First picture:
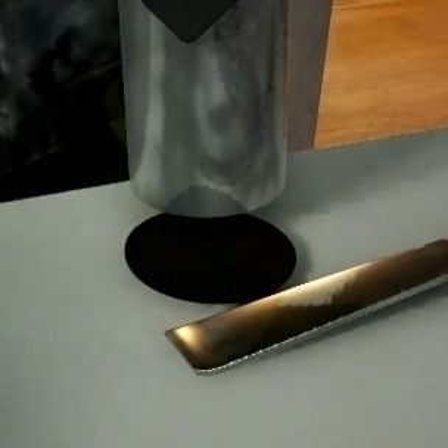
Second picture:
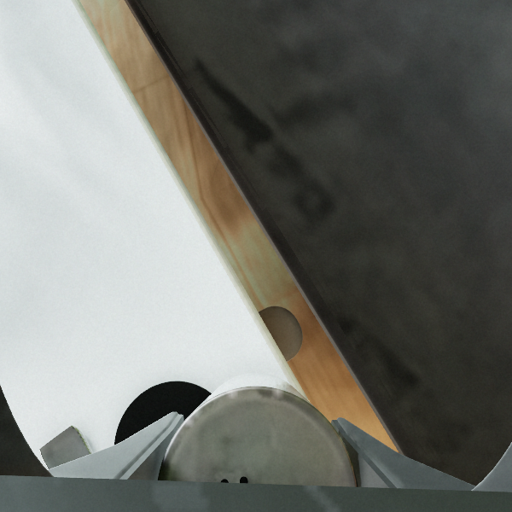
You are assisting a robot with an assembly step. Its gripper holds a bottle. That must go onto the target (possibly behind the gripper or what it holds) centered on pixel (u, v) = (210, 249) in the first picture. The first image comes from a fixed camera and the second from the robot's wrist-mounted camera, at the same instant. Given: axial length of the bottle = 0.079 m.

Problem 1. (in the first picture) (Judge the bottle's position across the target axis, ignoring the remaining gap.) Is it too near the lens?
No
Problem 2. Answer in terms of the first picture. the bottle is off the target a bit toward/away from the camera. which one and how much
away, 22 mm
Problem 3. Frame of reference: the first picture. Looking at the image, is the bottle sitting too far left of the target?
Yes
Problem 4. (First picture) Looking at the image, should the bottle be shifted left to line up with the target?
No
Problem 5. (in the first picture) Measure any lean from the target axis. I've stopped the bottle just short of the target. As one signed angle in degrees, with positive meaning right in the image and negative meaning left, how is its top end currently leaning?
-4°
